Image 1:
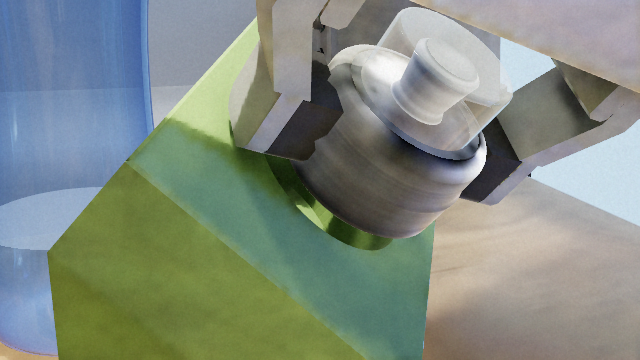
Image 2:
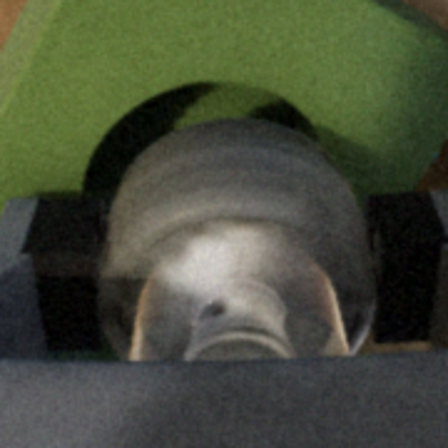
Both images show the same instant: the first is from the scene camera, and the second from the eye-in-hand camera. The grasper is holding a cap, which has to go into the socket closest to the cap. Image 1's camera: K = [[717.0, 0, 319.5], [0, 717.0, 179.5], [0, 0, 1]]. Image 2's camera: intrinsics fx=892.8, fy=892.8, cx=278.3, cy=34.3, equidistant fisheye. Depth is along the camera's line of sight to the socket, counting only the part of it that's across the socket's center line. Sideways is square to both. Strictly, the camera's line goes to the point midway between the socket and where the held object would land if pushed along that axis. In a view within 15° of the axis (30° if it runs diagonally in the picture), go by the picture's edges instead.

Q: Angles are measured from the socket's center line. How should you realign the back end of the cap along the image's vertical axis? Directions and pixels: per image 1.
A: Tilt it down
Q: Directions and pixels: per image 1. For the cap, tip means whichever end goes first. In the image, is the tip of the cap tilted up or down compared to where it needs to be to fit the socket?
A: down
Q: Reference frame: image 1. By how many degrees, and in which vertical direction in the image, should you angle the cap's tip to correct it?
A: 8° up
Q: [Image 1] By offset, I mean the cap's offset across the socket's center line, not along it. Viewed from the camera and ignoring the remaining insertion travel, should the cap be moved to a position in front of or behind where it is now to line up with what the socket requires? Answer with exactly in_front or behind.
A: in_front
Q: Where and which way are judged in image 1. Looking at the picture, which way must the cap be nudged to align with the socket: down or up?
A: Up
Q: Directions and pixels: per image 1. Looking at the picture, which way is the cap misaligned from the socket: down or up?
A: Down
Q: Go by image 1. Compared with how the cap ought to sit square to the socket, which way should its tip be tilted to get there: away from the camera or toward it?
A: Toward it
